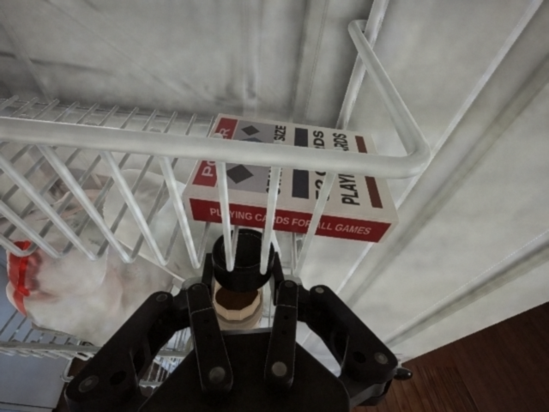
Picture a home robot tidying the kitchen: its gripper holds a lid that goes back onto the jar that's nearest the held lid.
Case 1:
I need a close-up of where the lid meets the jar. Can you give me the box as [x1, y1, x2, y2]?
[170, 230, 300, 360]
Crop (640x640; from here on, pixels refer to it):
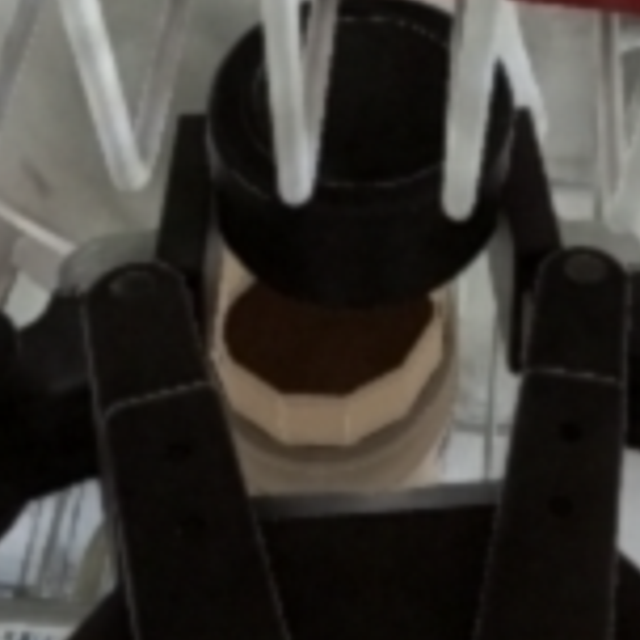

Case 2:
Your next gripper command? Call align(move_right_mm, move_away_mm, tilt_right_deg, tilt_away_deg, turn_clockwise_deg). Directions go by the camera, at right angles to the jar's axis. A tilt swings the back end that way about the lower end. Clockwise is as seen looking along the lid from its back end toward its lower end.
align(-5.4, -9.5, -1, -11, 0)

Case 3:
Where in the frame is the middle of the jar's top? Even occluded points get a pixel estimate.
(326, 282)

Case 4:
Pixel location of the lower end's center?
(360, 184)

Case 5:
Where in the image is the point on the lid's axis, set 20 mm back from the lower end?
(362, 92)

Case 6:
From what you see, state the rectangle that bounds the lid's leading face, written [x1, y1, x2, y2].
[212, 80, 502, 310]

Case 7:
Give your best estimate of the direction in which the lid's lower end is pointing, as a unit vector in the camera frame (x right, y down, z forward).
[-0.09, 0.80, 0.59]

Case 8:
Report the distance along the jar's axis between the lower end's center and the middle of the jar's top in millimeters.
12 mm

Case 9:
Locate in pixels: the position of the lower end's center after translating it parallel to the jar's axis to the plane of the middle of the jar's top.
(360, 222)
